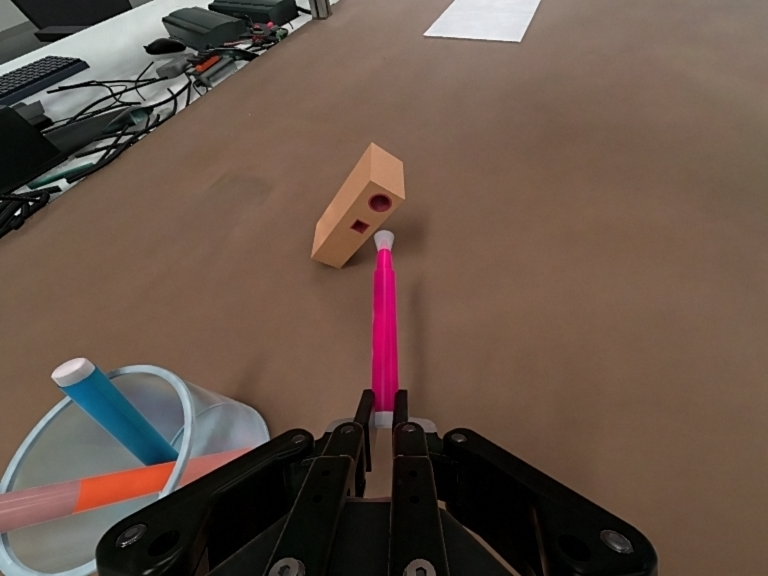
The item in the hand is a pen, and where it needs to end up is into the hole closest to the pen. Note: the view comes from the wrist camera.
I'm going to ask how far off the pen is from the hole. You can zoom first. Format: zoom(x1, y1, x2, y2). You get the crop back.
zoom(320, 170, 480, 330)
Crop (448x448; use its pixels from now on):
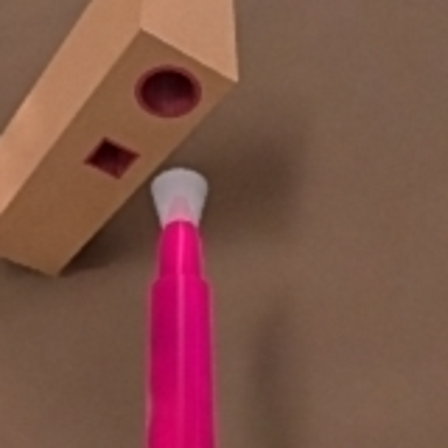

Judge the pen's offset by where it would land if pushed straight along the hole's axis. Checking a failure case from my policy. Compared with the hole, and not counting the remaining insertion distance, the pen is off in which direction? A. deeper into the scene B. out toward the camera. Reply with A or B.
A

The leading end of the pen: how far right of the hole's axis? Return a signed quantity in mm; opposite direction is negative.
3

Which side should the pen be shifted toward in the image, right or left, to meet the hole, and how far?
Left, 3 mm
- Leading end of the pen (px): [179, 183]
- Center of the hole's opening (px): [168, 92]
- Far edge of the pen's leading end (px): [179, 200]
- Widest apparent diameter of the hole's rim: 55 px
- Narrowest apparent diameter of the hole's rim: 43 px
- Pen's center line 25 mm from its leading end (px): [180, 258]
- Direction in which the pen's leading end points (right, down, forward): [0.00, -0.85, 0.52]
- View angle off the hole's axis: 41.2 deg
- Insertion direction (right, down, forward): [0.00, -0.85, 0.53]
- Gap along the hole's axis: 34 mm
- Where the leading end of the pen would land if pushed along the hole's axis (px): [179, 97]
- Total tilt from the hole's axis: 0.6 deg
